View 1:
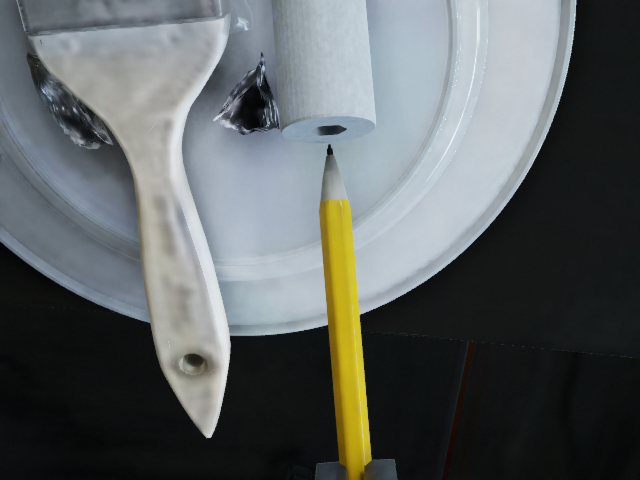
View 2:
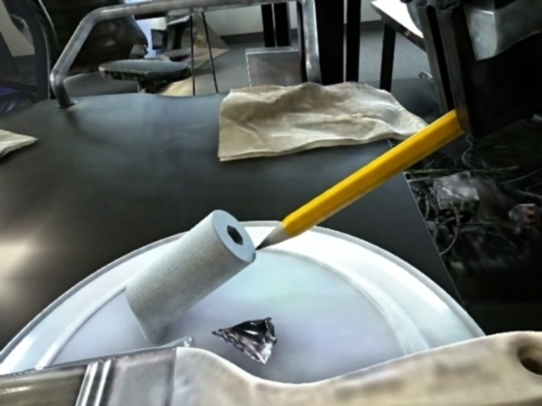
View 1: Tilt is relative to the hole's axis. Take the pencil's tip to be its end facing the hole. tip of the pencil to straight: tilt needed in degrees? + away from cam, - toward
+5.1°
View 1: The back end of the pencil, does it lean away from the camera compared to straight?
Yes
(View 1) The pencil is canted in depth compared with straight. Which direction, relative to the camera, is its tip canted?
Toward the camera
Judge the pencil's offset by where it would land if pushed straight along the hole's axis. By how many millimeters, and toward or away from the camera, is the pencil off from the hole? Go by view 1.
9.5 mm away from the camera.
